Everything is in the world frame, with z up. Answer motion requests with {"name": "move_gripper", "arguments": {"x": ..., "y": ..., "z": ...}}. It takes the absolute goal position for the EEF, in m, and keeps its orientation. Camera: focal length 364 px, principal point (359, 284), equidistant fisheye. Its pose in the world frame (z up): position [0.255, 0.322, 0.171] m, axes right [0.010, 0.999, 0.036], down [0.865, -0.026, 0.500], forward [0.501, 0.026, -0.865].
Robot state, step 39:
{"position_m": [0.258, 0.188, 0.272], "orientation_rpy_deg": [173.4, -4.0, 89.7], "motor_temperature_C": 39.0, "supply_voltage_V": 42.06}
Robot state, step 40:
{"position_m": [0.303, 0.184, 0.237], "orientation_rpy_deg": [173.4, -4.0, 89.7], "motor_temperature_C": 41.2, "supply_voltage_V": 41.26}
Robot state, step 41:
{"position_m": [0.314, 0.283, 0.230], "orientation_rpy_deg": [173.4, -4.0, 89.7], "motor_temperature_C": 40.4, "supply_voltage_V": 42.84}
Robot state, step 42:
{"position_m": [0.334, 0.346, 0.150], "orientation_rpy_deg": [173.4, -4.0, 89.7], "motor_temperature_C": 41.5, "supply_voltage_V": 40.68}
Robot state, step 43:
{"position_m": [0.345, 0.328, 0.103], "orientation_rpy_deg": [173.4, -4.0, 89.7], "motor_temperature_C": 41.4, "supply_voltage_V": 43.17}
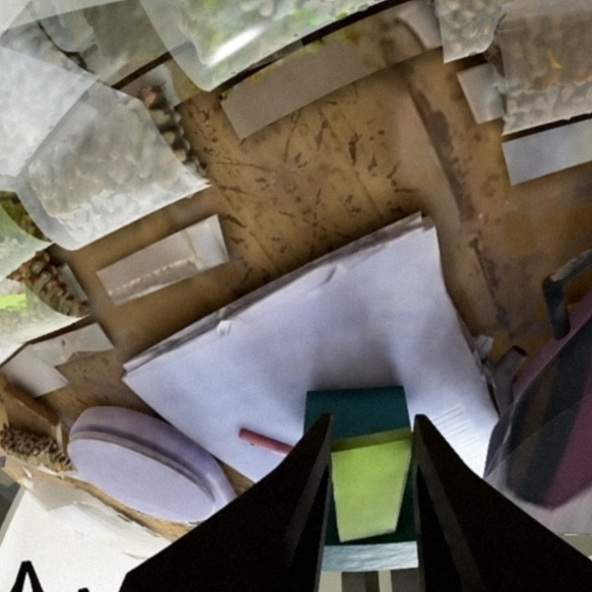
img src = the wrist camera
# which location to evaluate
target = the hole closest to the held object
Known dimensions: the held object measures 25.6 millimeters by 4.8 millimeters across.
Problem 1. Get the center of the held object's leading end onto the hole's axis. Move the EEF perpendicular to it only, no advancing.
{"name": "move_gripper", "arguments": {"x": 0.345, "y": 0.330, "z": 0.099}}

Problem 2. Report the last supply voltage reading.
43.17 V
